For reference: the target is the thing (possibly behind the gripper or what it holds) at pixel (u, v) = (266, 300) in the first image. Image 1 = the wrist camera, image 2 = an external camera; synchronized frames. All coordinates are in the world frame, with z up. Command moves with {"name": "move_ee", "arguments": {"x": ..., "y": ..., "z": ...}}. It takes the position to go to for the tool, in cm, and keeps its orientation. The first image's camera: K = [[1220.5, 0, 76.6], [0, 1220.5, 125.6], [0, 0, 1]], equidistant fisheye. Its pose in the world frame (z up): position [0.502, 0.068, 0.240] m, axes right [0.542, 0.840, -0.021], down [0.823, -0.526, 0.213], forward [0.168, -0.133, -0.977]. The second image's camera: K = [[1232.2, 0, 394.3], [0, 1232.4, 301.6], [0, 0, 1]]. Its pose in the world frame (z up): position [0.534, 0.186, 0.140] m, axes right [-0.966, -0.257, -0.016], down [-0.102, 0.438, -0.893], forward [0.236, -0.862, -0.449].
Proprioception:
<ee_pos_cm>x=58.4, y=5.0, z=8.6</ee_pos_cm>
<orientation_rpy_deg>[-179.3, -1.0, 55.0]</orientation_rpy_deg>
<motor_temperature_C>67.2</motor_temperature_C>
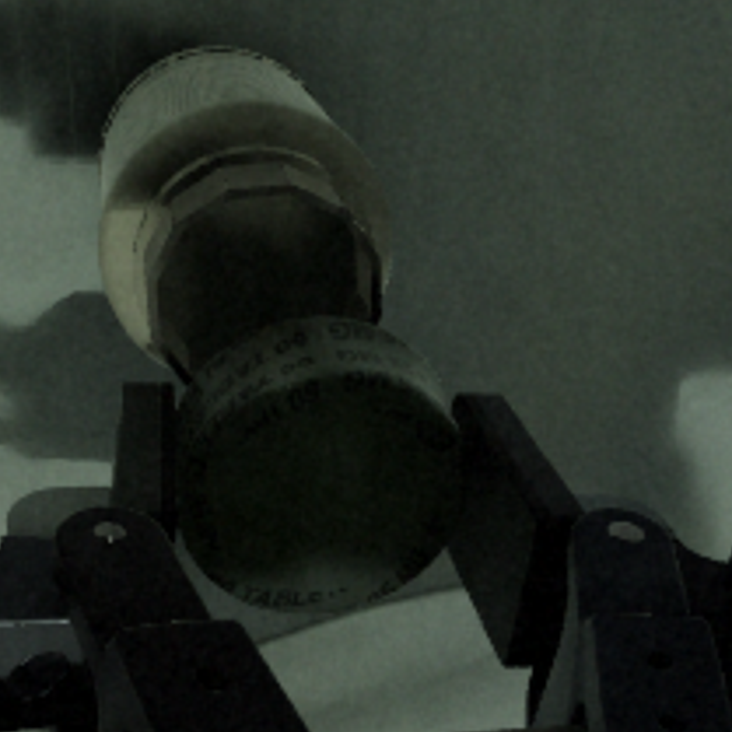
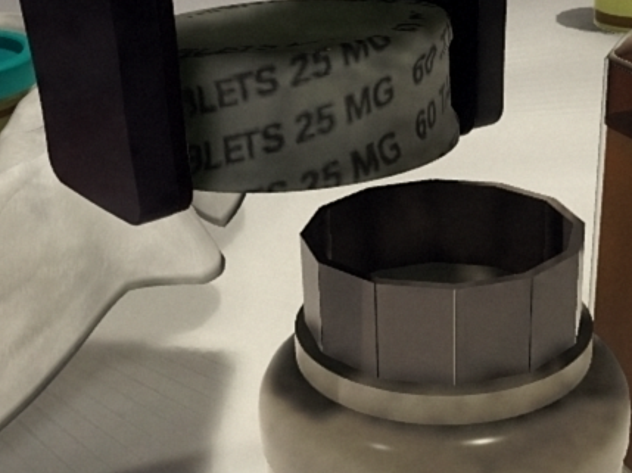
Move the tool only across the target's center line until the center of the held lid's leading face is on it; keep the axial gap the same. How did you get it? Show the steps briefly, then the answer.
Now at x=58.4, y=5.0, z=8.6
Move by x=-1.9, y=0.5, z=0.0
x: 58.4 - 1.9 = 56.5
y: 5.0 + 0.5 = 5.5
z: 8.6 + 0.0 = 8.6
Answer: {"name": "move_ee", "arguments": {"x": 56.5, "y": 5.5, "z": 8.6}}
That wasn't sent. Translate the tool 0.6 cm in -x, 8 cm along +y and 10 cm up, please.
{"name": "move_ee", "arguments": {"x": 57.8, "y": 13.0, "z": 18.6}}
